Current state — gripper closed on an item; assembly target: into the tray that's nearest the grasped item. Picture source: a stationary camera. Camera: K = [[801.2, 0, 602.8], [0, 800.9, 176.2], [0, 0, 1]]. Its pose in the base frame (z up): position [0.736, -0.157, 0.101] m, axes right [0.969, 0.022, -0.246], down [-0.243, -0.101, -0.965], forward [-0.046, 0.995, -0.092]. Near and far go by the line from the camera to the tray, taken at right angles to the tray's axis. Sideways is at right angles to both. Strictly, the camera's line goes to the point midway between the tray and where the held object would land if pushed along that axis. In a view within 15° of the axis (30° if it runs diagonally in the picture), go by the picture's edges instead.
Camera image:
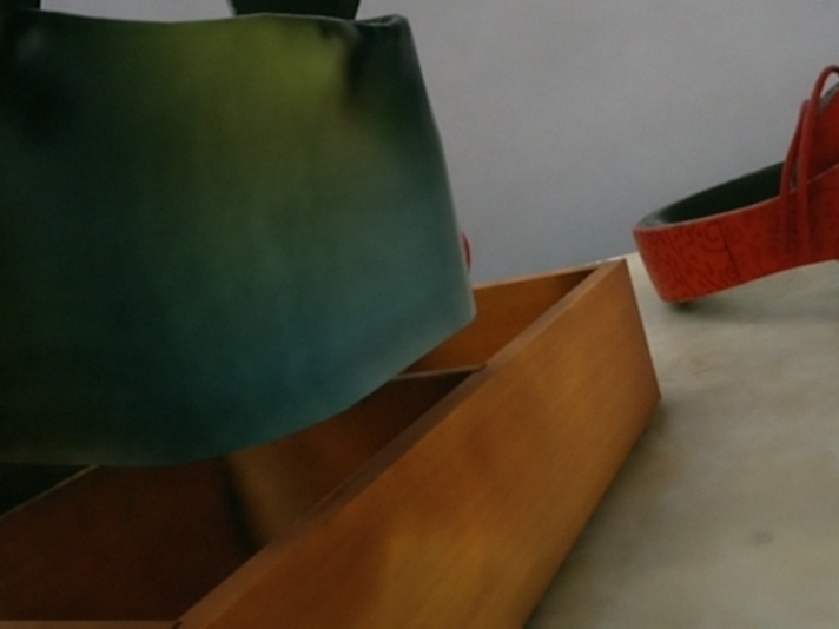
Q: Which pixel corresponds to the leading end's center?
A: (253, 367)
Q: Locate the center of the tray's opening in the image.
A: (194, 479)
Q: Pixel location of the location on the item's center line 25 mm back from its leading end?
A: (226, 246)
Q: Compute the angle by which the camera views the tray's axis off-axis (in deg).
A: 74
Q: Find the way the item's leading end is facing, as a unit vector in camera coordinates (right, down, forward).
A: [0.17, 0.98, 0.11]
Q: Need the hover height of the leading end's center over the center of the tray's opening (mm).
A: 17.1
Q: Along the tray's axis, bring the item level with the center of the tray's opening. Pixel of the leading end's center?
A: (278, 448)
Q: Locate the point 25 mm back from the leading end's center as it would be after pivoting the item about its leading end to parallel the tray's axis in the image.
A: (217, 247)
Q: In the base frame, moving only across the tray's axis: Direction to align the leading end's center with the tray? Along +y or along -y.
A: -y
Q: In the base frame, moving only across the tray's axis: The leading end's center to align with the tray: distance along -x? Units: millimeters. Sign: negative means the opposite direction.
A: 14.4
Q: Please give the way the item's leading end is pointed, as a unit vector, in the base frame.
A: [-0.08, 0.01, -1.00]
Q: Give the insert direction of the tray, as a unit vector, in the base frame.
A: [0.00, 0.00, -1.00]
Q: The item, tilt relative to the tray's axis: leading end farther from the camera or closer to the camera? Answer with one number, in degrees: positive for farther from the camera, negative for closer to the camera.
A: 3
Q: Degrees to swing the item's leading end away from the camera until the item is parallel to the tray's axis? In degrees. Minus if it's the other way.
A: -3
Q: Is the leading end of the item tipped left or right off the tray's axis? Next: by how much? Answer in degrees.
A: 4° left
